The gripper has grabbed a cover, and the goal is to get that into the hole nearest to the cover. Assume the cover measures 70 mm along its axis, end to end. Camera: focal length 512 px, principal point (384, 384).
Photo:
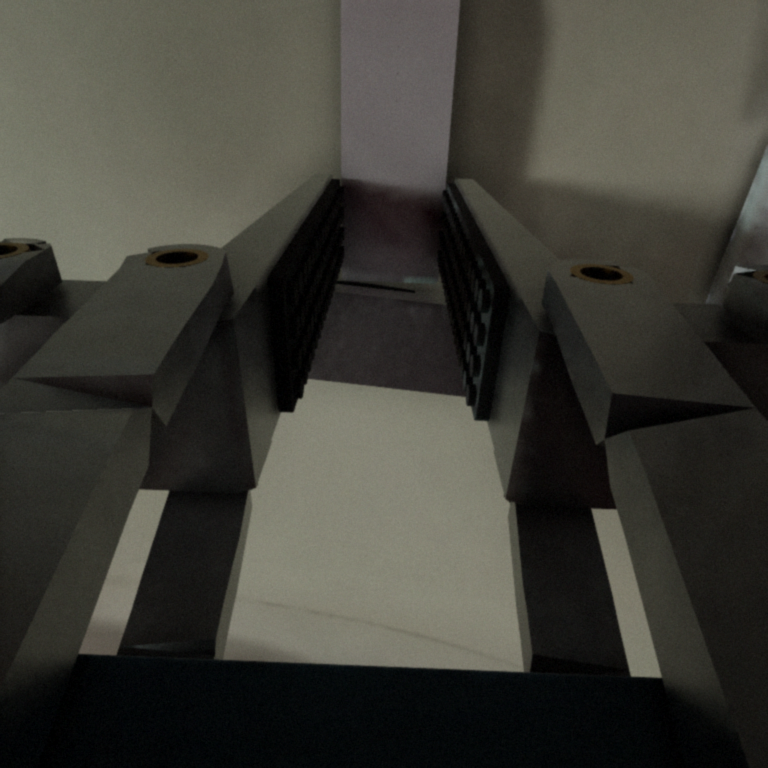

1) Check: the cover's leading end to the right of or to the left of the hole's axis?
Right
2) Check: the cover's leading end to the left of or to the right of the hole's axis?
Right
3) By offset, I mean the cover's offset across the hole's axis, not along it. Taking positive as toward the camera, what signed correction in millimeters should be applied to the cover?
+3.1 mm
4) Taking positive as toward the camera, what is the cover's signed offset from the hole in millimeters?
-3.1 mm
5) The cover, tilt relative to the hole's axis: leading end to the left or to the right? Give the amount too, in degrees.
Right, 4.6 degrees
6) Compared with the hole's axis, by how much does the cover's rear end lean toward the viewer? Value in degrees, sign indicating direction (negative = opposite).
-0.6
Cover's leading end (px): (389, 281)
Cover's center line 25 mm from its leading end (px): (393, 179)
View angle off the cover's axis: 77.3 degrees
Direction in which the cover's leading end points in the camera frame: [-0.03, 0.91, 0.41]
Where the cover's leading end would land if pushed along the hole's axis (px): (389, 285)
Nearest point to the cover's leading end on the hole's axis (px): (365, 281)
